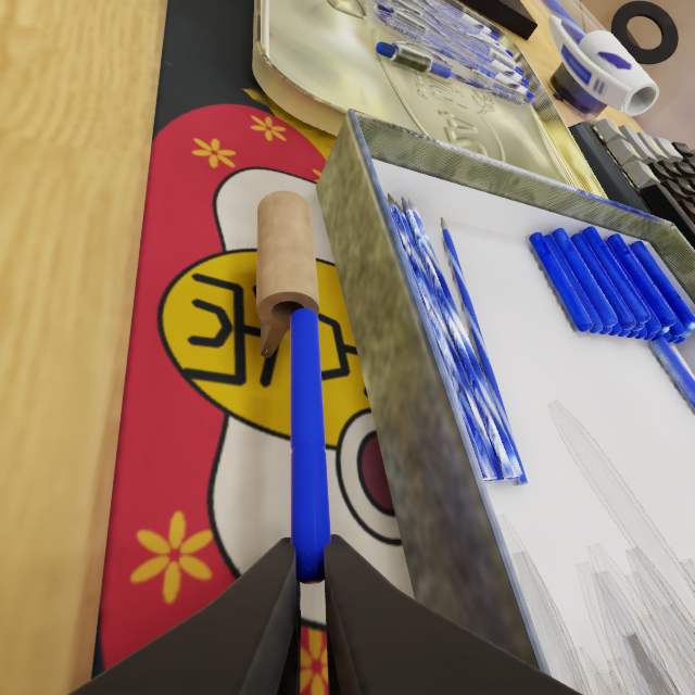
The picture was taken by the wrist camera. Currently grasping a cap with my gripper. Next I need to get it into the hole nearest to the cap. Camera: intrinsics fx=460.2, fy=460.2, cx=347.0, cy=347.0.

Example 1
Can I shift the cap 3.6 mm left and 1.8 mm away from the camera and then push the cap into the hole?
Not yet. Swing the cap's rear end 5.2° away from the camera, pivoting on its leading end. Then make that move, and slide it straight in.

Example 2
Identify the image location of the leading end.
(304, 317)

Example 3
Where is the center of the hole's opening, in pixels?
(288, 311)

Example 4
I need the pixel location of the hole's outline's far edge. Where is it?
(289, 321)

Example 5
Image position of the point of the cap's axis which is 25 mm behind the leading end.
(306, 410)

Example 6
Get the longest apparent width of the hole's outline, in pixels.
34

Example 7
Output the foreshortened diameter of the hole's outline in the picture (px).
21

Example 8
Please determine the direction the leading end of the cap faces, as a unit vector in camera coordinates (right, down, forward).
[-0.08, -0.78, 0.62]

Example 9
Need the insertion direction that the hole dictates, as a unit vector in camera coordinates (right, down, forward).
[-0.10, -0.83, 0.54]

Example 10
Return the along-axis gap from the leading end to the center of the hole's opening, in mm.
3.3

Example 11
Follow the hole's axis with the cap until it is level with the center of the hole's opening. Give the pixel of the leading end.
(303, 306)
